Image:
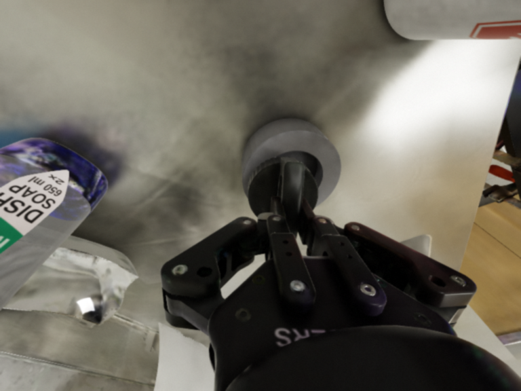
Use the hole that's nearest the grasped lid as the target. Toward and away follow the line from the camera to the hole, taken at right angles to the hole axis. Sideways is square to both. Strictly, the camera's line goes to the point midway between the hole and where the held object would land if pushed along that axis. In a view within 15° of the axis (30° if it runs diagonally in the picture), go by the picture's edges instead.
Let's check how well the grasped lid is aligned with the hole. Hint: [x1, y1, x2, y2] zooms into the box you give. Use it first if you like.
[210, 110, 370, 270]
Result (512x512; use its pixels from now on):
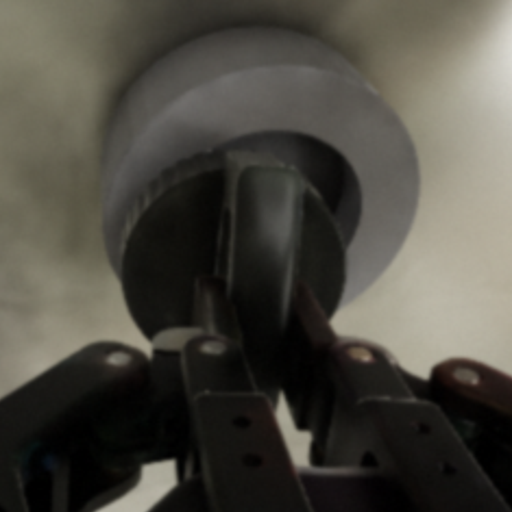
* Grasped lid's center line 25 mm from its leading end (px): (235, 283)
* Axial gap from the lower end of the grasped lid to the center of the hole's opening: 16 mm
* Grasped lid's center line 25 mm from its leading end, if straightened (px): (240, 299)

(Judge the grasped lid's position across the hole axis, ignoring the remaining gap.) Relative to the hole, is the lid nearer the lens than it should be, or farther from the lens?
Nearer

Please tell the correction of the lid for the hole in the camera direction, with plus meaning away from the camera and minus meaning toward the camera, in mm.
+6 mm
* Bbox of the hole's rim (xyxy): [163, 130, 361, 300]

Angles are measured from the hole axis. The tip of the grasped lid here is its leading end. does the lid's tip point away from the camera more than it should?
yes
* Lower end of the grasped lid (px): (226, 251)

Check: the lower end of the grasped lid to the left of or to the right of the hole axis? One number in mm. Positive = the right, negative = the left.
-15

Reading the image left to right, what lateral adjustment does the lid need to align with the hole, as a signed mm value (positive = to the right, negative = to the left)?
+15 mm
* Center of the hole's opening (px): (262, 223)
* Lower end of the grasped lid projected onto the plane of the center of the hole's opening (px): (218, 224)
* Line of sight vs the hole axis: 36°
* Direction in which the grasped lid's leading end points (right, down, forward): [-0.02, -0.40, 0.91]
